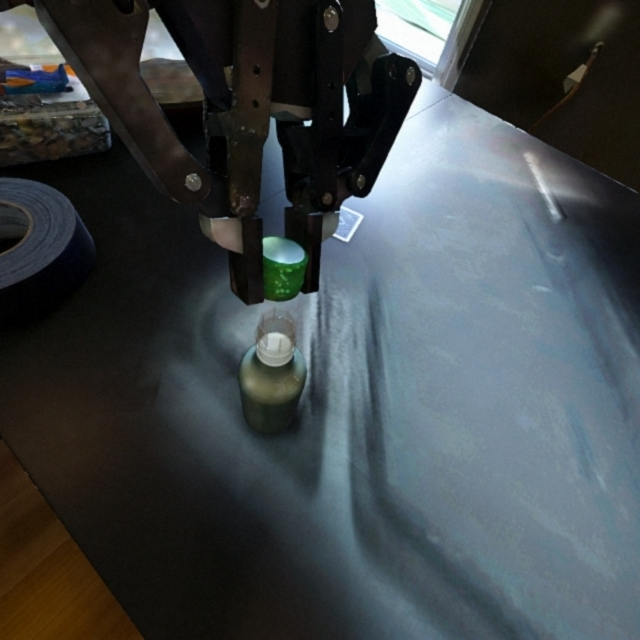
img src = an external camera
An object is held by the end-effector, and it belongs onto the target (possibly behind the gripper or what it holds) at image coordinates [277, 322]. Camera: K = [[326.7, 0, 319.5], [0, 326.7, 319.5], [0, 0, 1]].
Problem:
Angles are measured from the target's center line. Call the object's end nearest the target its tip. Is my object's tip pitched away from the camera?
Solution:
No.

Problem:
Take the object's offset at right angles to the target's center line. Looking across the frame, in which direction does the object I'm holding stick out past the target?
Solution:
To the left.

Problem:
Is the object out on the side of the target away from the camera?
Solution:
Yes

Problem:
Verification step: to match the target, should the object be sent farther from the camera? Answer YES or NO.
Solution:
NO

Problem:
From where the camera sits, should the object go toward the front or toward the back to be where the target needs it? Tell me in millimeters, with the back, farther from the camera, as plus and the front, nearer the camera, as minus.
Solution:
-7.9 mm

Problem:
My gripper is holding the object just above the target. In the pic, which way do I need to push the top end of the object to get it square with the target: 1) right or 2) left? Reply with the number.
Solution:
2

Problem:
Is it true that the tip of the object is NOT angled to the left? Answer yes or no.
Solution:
no

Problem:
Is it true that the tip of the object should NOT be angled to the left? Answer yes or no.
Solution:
yes
